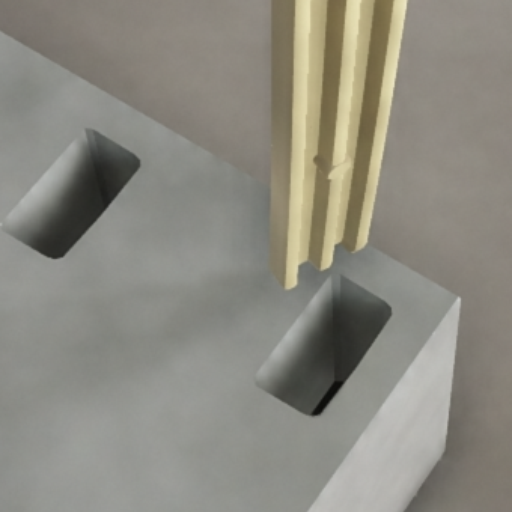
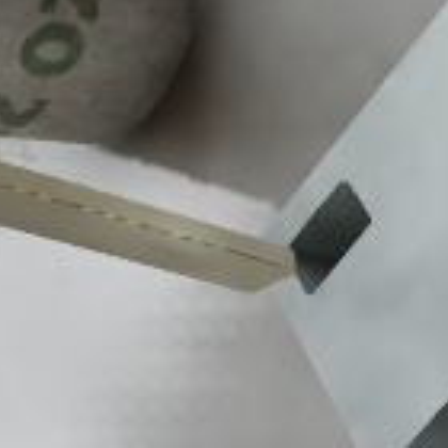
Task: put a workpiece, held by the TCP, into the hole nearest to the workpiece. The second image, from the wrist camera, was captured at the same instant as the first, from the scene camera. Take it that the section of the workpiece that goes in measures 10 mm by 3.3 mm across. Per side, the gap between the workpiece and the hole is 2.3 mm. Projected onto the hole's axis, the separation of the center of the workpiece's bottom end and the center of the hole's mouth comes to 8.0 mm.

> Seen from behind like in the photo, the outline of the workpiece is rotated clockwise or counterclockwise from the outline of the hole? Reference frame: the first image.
clockwise
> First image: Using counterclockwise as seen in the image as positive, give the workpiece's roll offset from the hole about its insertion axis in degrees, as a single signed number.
-24
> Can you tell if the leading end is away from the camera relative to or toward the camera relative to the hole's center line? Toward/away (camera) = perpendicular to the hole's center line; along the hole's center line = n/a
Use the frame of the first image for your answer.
away
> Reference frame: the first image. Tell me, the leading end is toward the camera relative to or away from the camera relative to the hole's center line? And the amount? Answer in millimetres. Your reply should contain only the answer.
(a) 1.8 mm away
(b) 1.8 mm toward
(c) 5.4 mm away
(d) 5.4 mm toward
c
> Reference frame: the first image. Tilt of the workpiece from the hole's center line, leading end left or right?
left
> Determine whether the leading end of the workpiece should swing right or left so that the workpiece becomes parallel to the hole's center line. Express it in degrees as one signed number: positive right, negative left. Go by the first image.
3
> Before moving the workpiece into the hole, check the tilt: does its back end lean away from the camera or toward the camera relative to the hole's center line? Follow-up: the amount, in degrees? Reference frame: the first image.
5° toward
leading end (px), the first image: [318, 258]
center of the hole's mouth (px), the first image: [325, 344]
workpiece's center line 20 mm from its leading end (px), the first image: [327, 168]
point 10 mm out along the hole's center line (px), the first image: [323, 299]
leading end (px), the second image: [272, 271]
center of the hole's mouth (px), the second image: [326, 236]
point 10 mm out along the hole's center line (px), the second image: [266, 225]
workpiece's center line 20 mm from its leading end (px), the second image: [142, 233]
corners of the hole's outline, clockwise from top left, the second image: [345, 174], [373, 221], [308, 298], [282, 251]
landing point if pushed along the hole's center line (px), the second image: [320, 279]
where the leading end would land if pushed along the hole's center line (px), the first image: [319, 295]
